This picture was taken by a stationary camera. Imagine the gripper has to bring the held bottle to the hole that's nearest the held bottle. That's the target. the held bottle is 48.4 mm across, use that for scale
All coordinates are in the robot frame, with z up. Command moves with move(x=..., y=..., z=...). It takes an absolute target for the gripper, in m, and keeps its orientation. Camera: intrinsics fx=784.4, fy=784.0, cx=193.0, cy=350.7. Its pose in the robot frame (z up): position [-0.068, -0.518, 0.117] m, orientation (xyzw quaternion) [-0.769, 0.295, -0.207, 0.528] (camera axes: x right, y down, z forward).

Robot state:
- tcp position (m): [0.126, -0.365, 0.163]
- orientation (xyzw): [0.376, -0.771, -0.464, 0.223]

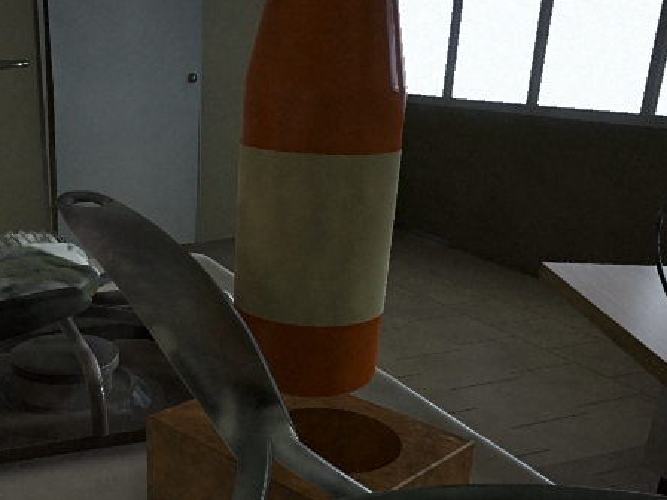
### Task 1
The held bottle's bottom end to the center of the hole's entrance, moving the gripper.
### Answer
move(x=0.132, y=-0.373, z=0.139)
